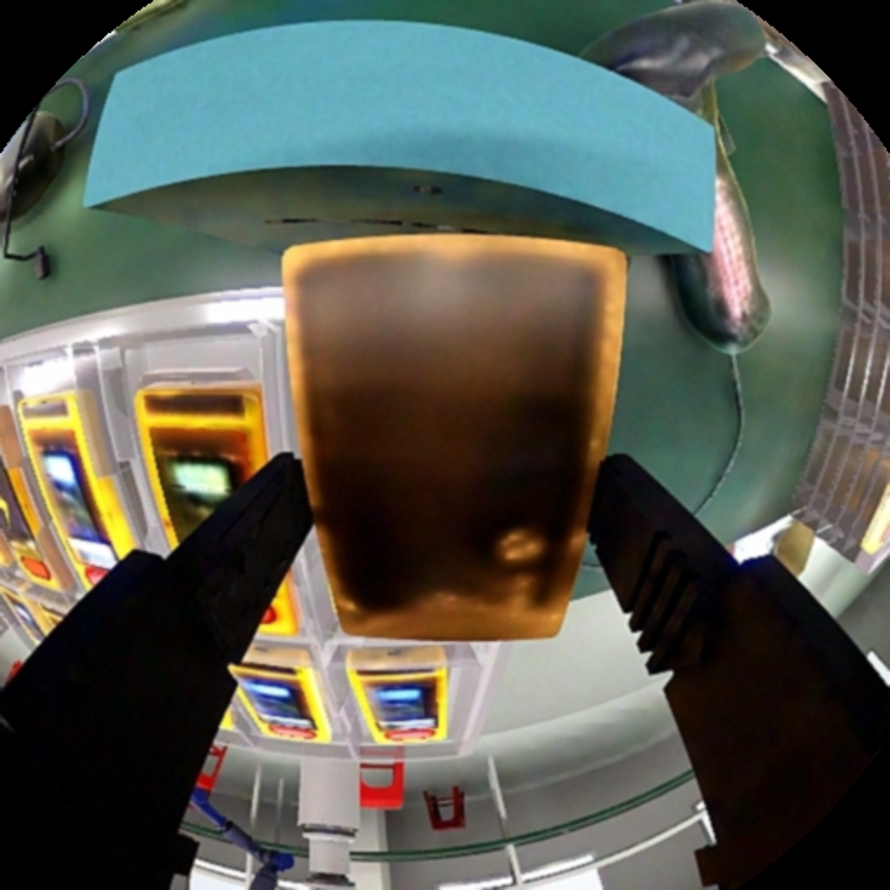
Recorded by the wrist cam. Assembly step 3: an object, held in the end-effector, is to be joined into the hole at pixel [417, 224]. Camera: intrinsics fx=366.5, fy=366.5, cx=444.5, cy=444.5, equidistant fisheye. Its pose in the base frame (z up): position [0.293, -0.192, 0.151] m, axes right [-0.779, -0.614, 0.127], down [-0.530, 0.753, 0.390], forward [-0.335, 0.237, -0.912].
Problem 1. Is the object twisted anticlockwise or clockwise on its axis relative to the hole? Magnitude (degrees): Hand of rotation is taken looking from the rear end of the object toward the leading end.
anticlockwise, 9°

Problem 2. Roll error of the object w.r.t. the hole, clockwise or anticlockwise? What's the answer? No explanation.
anticlockwise

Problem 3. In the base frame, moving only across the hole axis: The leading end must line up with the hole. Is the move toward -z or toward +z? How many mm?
-z, 19.1 mm

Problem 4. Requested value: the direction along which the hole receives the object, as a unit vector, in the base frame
[0.53, -0.85, 0.00]

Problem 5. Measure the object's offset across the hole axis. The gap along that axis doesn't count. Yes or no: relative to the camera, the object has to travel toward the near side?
No

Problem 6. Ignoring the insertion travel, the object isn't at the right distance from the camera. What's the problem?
It's too close to the camera.

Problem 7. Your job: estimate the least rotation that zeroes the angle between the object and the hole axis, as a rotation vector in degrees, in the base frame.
[0, 0, -6]

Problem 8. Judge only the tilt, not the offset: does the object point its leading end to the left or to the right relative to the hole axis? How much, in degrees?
left, 6°

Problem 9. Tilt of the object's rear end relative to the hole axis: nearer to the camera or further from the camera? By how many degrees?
further, 1°

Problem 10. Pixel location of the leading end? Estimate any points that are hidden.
(454, 235)

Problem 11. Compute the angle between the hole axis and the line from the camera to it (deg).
78°

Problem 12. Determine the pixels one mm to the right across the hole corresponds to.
5.0

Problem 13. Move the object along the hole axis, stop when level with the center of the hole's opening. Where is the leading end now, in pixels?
(457, 205)

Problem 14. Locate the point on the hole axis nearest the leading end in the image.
(414, 247)
